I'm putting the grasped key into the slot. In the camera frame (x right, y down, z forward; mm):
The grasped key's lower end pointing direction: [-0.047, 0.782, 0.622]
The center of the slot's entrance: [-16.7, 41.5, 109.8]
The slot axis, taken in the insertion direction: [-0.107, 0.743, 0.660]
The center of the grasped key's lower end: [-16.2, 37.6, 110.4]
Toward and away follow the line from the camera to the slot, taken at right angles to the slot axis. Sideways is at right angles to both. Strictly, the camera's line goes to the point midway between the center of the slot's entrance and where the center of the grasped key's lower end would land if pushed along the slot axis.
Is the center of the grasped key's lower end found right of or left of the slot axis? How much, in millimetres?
right, 0.5 mm
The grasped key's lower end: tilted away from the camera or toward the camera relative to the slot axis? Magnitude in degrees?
toward, 3.5°
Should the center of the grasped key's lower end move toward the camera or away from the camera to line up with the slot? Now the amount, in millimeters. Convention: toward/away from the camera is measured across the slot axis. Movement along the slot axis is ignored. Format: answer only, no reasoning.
toward, 3.1 mm
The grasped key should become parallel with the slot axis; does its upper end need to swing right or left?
right
